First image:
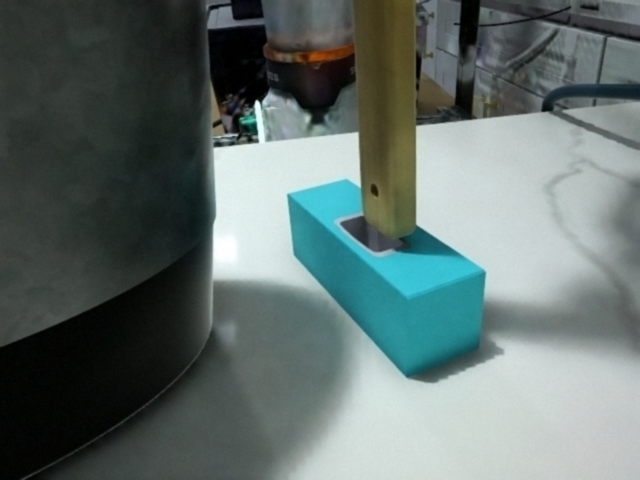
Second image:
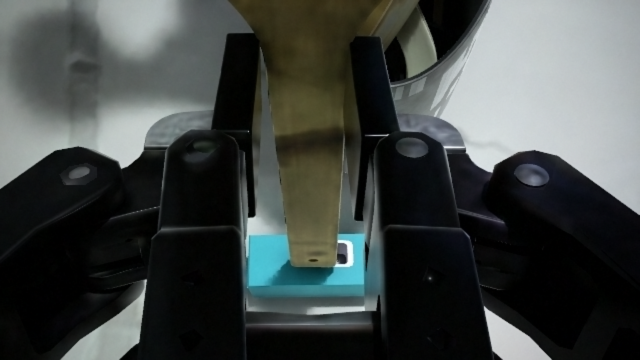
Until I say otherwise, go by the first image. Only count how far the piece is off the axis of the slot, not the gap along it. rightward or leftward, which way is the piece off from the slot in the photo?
rightward
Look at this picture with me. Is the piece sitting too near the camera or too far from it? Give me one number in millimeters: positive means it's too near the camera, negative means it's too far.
+1.9 mm
